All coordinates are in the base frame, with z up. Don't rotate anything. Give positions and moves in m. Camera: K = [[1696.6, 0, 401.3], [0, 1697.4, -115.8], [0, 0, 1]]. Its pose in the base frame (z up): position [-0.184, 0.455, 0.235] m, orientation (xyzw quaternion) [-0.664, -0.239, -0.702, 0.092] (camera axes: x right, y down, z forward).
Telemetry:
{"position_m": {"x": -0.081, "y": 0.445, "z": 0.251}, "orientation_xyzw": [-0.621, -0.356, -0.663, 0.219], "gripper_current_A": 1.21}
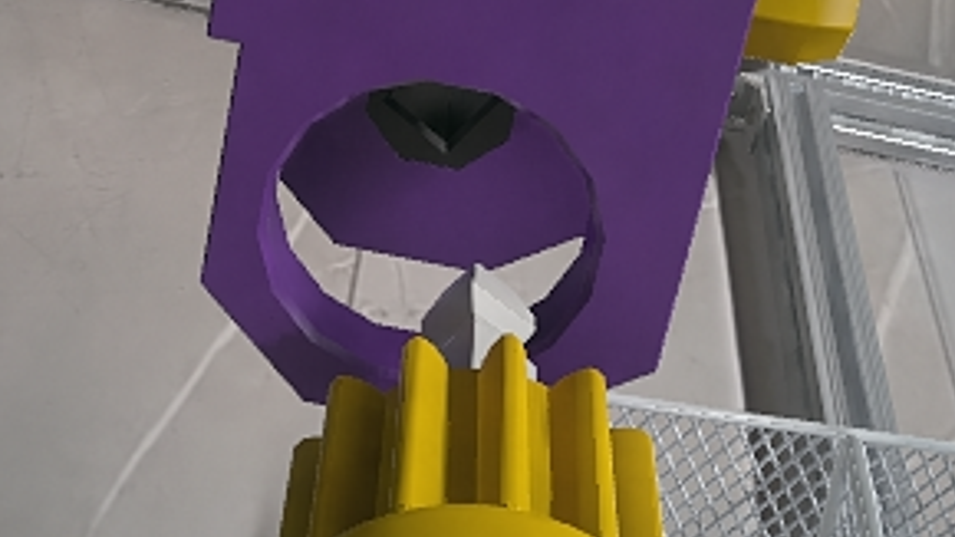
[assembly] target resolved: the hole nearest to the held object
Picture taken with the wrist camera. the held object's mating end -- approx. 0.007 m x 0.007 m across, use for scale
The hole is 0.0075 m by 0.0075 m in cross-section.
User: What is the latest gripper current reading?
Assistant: 1.21 A
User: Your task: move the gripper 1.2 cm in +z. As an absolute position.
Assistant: {"x": -0.081, "y": 0.445, "z": 0.263}
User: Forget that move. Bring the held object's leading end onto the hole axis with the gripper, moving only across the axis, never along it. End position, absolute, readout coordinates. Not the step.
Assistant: {"x": -0.083, "y": 0.447, "z": 0.246}
